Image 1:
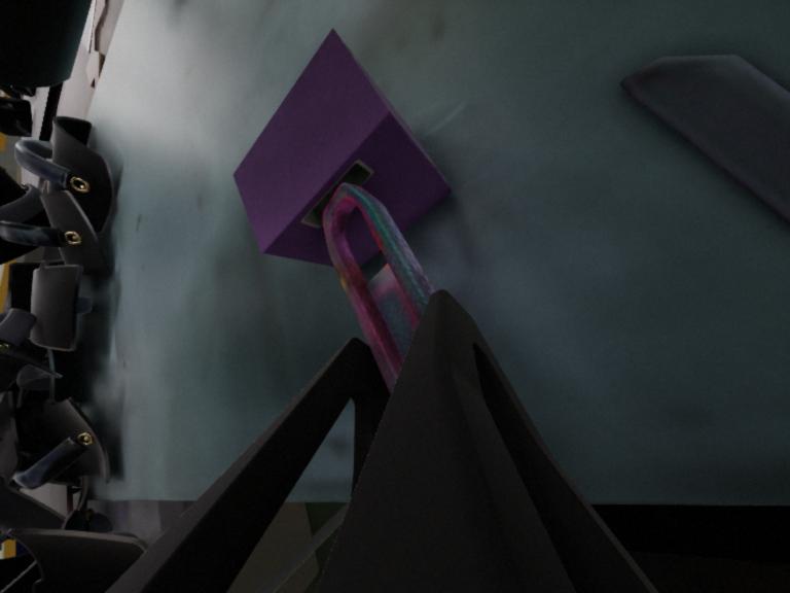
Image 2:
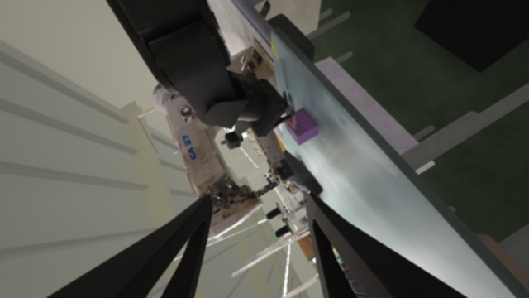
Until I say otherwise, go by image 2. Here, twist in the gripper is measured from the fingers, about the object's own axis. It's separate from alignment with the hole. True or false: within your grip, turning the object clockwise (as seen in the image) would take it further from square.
False

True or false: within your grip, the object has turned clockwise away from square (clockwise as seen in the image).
False

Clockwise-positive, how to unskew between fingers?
+11°

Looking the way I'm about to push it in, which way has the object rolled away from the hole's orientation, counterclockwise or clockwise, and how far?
Counterclockwise, 14°.

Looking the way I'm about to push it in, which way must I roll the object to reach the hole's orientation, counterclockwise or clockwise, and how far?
Clockwise, 14°.

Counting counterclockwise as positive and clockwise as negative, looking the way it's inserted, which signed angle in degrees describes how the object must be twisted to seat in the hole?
-14°
